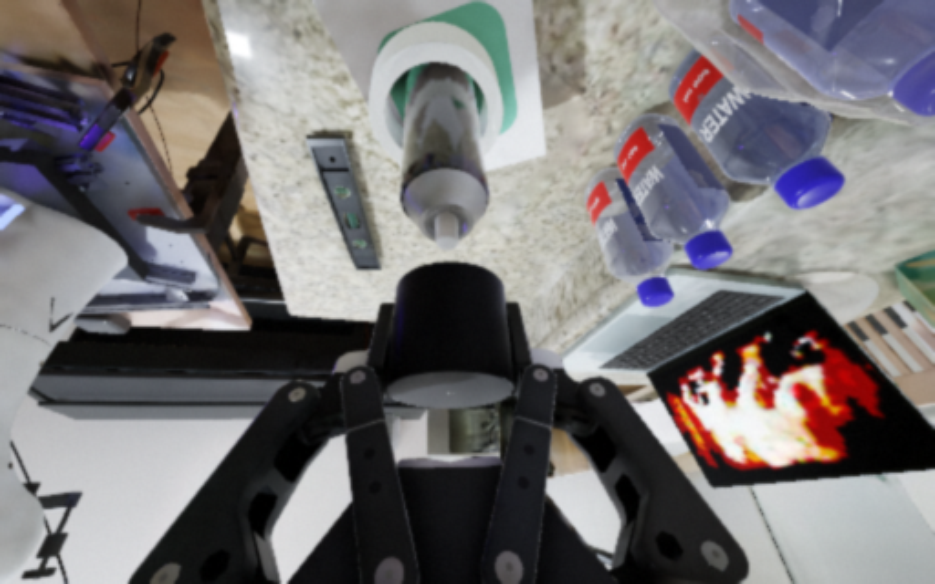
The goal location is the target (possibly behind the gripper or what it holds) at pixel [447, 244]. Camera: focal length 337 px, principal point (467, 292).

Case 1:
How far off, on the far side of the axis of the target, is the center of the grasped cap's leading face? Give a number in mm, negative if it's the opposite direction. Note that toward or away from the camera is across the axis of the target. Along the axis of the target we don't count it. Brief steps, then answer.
Leading end at (450, 294), target at (447, 244)
Gap along the axis ≈ 30.0 mm
Pushed straight on, it lands at (448, 246)
Its miss has a component of 2.2 px away from the camera
Scale that way ≈ 1.26 px/mm
Offset = 2.2 / 1.26 = 1.7 mm
So: +1.7
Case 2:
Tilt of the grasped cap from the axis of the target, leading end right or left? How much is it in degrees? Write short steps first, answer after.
Leading end at (450, 294)
30 mm back along its center line: (451, 353)
If it were straight, that would be at (453, 353)
The difference has a component of 2.3 px left
At about 2.34 px/mm, that's 2.3 / 2.34 = 1.0 mm
Its rear end leans asin(1.0 / 30) = 2° that way, so its leading end points right
So: 2° right
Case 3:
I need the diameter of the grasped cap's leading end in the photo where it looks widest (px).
108
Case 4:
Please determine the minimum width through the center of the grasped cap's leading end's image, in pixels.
59
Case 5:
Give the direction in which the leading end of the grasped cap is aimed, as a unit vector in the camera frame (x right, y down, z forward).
[-0.03, -0.84, 0.54]
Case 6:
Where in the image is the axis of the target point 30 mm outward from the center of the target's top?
(449, 292)
